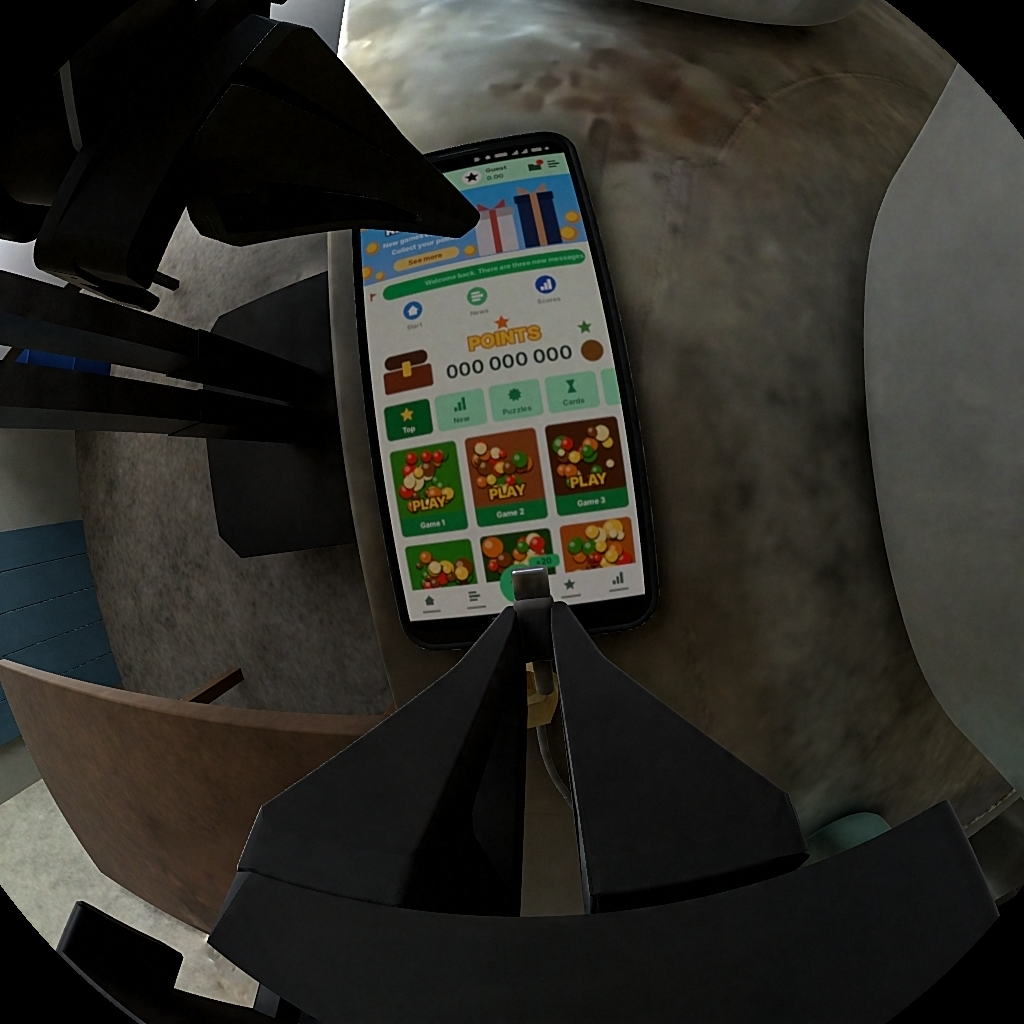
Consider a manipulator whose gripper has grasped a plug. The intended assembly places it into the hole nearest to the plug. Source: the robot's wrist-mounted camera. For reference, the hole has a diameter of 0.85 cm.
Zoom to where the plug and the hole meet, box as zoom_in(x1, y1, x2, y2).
zoom_in(500, 620, 660, 780)
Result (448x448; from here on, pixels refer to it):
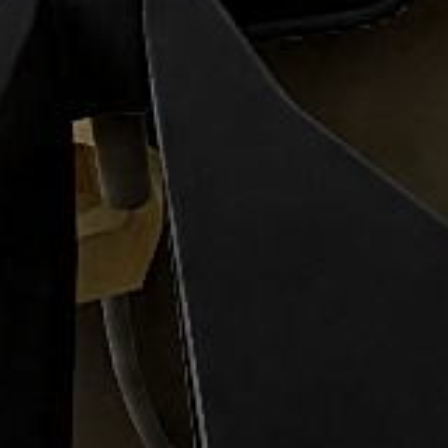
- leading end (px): (127, 193)
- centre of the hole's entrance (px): (70, 179)
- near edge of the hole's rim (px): (80, 215)
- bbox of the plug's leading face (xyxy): [101, 175, 153, 211]
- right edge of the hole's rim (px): (113, 167)
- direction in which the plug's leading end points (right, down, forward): [0.14, 0.92, 0.37]
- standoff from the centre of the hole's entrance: 2.2 mm
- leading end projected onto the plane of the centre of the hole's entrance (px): (130, 204)

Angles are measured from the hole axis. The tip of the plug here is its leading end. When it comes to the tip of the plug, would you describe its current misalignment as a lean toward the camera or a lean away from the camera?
Toward

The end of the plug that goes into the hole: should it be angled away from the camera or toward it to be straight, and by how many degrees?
Away from the camera, 14°

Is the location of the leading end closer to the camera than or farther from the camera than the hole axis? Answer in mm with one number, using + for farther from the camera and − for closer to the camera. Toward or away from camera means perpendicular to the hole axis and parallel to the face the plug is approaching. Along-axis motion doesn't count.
-4.7

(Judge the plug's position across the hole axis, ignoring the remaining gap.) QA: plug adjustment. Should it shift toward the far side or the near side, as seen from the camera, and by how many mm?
Far side, 4.7 mm
